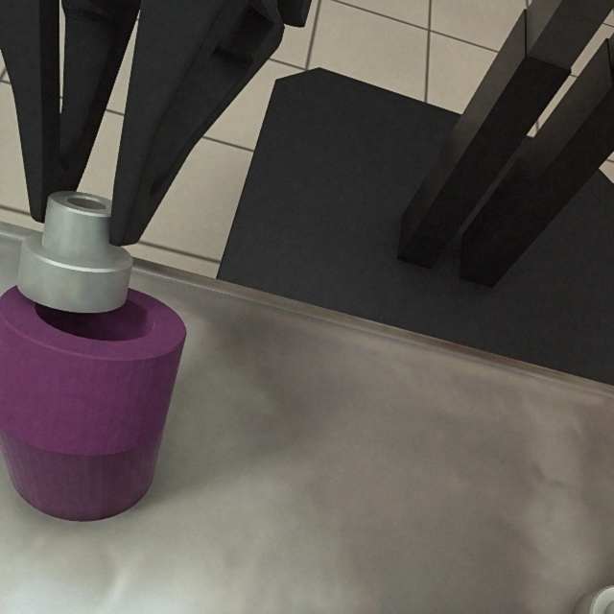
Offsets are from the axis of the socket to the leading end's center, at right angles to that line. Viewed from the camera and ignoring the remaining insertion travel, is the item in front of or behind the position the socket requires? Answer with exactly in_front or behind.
behind
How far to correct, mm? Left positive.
-7.3 mm
